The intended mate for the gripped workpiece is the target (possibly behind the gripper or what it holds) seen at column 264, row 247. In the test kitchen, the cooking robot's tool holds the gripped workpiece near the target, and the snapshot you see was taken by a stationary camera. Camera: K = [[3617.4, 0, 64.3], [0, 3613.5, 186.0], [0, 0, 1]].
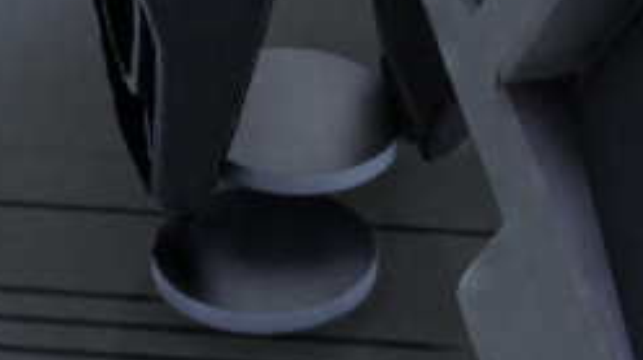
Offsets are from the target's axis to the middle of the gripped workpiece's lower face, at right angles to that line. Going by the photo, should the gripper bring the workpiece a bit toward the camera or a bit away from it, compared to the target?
A bit toward the camera, 12 mm.

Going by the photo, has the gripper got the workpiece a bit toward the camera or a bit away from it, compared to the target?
A bit away from the camera, 12 mm.

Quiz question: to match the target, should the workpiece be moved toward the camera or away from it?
Toward it

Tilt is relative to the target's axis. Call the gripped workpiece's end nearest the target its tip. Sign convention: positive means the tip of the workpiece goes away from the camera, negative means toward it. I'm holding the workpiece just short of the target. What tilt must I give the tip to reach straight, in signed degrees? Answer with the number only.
-2.3

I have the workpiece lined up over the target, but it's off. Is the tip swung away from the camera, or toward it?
Away from the camera.

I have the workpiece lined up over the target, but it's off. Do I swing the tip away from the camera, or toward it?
Toward the camera.

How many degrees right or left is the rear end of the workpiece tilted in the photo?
4.1° right.

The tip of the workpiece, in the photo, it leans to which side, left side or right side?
left

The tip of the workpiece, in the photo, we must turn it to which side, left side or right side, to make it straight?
right

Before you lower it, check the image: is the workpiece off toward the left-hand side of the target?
No

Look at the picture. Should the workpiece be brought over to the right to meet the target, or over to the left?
left

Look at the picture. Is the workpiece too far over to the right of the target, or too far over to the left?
right
